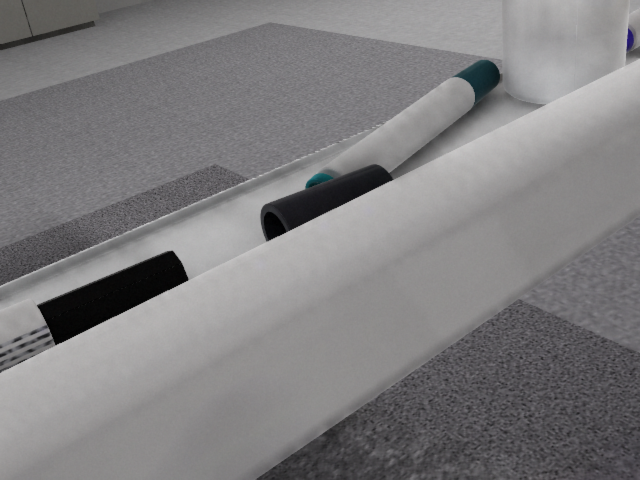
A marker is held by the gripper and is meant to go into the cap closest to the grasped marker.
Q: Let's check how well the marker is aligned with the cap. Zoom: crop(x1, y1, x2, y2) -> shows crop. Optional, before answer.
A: crop(10, 60, 320, 370)
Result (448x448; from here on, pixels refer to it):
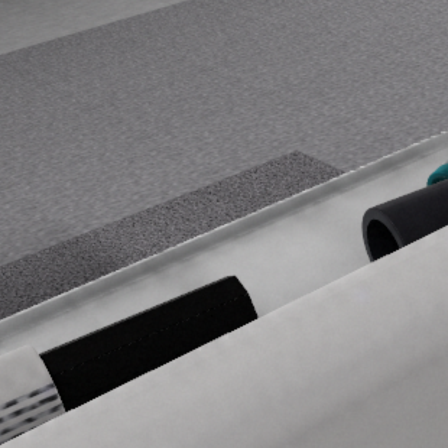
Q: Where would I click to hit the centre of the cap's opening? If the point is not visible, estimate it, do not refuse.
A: [387, 252]
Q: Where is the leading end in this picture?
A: [243, 306]
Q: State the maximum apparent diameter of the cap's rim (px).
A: 73
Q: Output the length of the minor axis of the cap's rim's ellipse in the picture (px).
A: 29
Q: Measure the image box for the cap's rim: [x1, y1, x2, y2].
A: [368, 218, 407, 286]
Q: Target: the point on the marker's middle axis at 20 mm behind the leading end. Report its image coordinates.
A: [147, 348]
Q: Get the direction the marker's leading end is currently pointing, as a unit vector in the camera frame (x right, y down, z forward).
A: [0.81, -0.37, 0.46]
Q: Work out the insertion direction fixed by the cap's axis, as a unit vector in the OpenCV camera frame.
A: [0.82, -0.36, 0.44]
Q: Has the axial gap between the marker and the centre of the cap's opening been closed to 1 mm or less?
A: No
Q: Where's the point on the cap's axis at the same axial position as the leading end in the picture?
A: [244, 313]
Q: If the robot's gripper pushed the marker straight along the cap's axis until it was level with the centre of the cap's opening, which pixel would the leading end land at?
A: [386, 245]
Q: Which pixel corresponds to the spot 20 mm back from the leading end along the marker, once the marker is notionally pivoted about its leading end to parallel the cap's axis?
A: [146, 347]
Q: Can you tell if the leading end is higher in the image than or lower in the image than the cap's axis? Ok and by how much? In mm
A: 1 mm higher
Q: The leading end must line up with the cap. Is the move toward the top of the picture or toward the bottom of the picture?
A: Down
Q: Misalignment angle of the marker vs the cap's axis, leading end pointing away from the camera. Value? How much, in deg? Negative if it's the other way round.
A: 1
